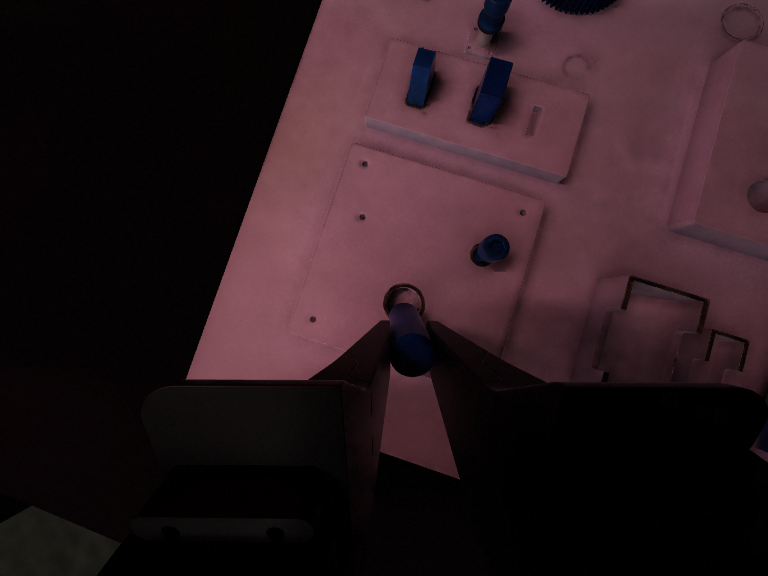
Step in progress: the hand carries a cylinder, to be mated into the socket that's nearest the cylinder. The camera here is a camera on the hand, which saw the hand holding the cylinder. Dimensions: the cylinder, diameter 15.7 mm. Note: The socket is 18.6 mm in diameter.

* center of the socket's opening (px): (404, 304)
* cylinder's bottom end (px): (404, 317)
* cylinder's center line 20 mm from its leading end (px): (406, 329)
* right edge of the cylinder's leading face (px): (419, 317)
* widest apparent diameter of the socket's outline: 35 px
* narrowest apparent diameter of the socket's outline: 34 px
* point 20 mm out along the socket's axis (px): (406, 303)
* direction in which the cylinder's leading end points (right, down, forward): [0.01, -0.16, 0.99]

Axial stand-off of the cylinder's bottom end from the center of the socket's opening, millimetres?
Hard to tell when looking along the axis: probably 0 to 15 mm. A side view would help.
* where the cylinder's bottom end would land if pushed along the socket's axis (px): (403, 316)
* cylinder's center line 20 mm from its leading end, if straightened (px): (406, 319)

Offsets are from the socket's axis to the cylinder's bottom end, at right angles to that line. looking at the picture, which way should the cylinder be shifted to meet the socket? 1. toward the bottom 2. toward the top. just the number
2

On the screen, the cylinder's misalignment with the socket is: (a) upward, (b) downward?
(b) downward

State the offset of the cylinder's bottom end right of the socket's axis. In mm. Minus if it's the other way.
-0.3

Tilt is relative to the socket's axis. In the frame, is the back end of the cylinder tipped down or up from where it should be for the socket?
down
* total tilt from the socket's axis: 13.0 degrees
